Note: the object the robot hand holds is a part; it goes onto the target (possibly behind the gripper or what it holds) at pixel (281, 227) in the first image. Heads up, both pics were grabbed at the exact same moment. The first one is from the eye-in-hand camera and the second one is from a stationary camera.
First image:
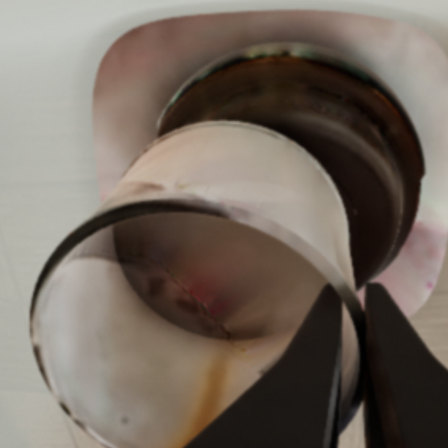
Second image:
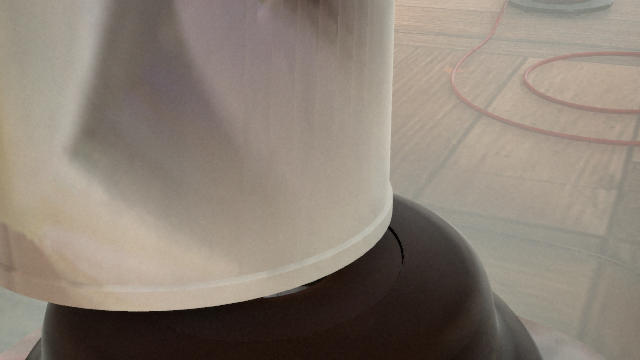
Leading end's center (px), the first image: (227, 238)
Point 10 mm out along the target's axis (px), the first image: (280, 246)
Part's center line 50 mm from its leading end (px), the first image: (197, 349)
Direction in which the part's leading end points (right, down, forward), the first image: [-0.02, -0.33, 0.94]
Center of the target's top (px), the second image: (268, 250)
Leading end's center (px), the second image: (186, 203)
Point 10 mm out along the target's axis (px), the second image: (264, 190)
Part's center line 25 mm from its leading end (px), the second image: (174, 40)
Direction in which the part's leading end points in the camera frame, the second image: [0.00, 0.93, 0.36]
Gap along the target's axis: 5.3 mm
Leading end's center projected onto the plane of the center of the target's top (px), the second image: (190, 233)
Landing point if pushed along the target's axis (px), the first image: (229, 229)

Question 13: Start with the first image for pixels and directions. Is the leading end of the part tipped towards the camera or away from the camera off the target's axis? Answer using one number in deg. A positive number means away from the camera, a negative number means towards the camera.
5

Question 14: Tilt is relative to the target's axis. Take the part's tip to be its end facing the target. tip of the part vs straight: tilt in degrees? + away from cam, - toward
+5°

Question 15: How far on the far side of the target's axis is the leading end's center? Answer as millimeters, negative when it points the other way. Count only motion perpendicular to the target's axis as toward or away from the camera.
2.7

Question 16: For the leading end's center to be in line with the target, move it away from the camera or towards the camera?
Towards

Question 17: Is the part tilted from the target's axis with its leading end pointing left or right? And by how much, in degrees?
Right, 1°

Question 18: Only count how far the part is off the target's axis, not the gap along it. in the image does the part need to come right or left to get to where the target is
right

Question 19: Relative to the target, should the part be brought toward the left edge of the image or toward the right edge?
It should be brought toward the right edge.
